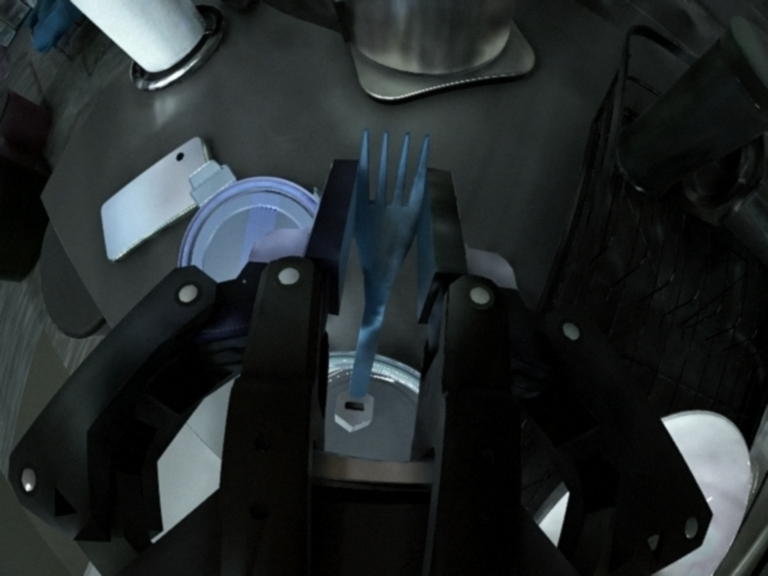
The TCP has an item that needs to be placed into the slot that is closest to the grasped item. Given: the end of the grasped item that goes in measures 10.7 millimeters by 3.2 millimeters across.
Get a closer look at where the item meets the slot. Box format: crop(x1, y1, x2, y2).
crop(300, 340, 400, 440)
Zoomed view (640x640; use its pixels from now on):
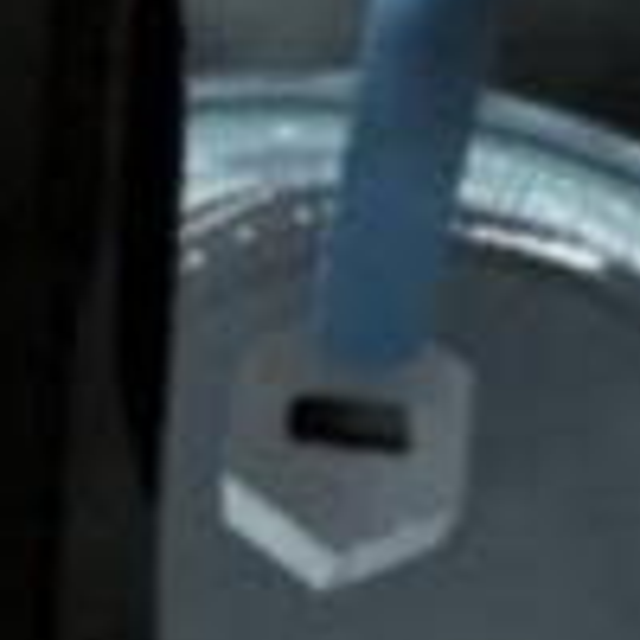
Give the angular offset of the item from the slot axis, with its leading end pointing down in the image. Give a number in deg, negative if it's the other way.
10
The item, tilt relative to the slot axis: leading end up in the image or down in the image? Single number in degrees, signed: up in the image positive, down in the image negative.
-10
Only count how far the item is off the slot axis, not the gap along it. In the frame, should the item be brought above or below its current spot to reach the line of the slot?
Below
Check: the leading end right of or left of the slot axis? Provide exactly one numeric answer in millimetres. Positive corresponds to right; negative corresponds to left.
0.8
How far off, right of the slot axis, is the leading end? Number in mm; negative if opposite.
0.8
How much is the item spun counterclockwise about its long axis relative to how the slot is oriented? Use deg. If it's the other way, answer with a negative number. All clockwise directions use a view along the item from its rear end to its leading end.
3
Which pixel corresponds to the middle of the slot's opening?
(350, 422)
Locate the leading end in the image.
(366, 359)
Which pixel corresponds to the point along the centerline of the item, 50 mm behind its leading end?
(403, 120)
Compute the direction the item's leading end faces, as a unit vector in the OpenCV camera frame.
[-0.12, 0.63, 0.77]
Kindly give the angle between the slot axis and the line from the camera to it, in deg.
11 deg
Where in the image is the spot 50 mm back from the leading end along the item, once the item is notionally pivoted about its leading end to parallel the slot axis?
(402, 220)
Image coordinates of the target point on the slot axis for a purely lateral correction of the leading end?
(357, 395)
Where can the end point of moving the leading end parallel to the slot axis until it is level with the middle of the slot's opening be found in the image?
(359, 388)
